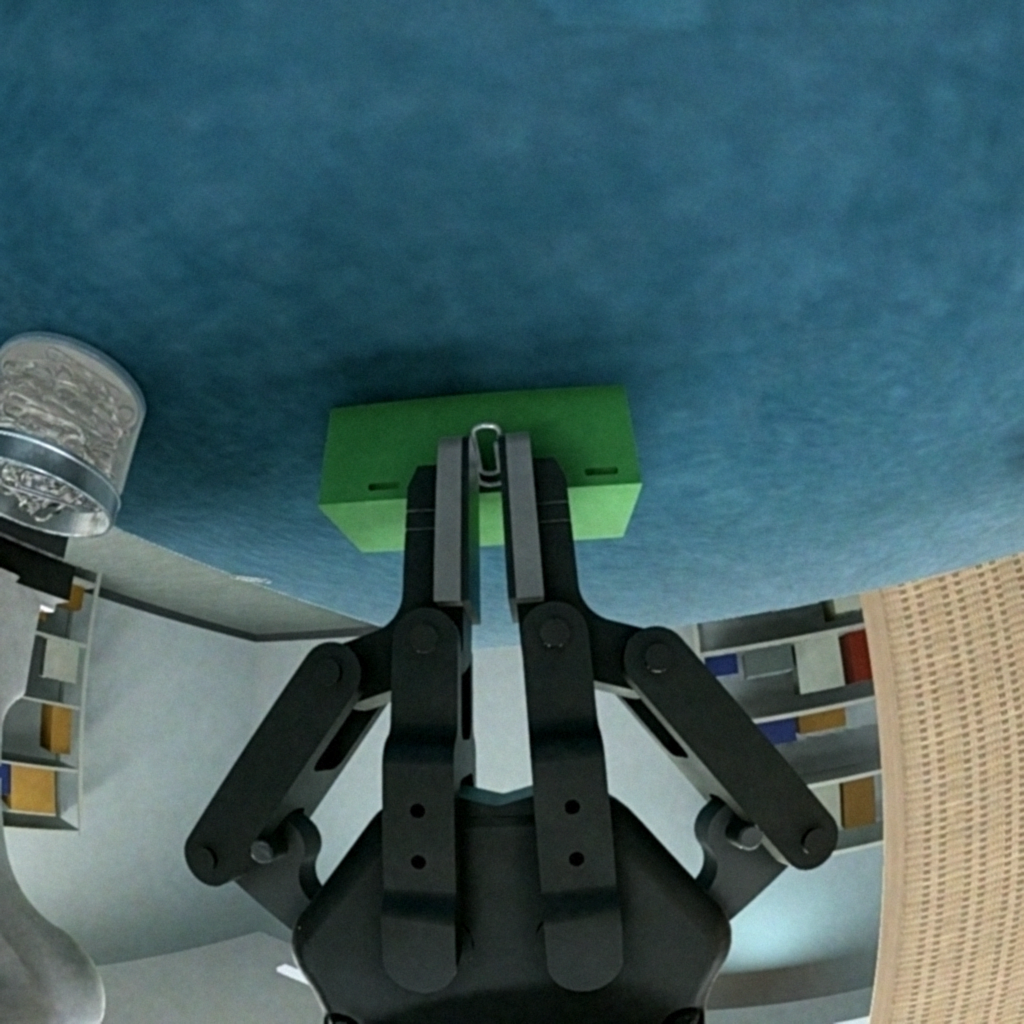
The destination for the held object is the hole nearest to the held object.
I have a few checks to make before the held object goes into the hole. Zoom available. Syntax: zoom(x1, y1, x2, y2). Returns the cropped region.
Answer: zoom(430, 410, 530, 510)
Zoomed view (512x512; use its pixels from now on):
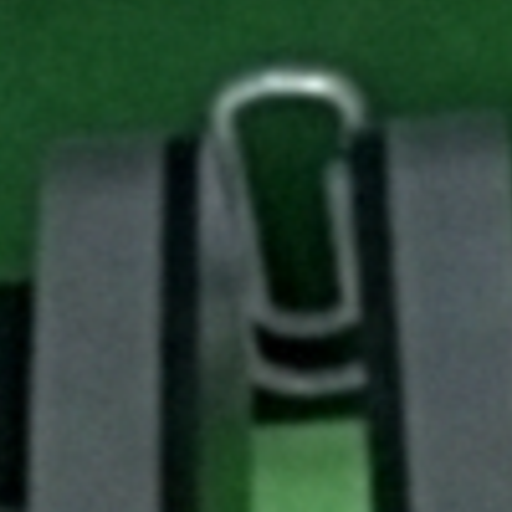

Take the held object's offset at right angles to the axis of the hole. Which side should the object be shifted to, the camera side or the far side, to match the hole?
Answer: The far side, 2 mm.

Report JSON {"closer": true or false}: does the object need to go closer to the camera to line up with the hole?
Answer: {"closer": false}

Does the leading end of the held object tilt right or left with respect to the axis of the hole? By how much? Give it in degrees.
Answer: 1° left

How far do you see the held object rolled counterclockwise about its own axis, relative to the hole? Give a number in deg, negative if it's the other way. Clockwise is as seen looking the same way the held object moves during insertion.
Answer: 0
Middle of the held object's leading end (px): (320,386)
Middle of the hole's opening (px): (311,349)
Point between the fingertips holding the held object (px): (297,370)
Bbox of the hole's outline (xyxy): [225, 325, 398, 374]
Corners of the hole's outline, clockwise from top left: (225,337), (396,325), (398,362), (226,374)
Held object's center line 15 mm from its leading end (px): (295,239)
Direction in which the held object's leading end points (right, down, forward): [0.04, 0.40, 0.92]
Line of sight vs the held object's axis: 27°
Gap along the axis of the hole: 0 mm
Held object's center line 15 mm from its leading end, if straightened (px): (288,240)
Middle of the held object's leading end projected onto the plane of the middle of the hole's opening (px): (320,387)
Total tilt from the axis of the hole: 1°
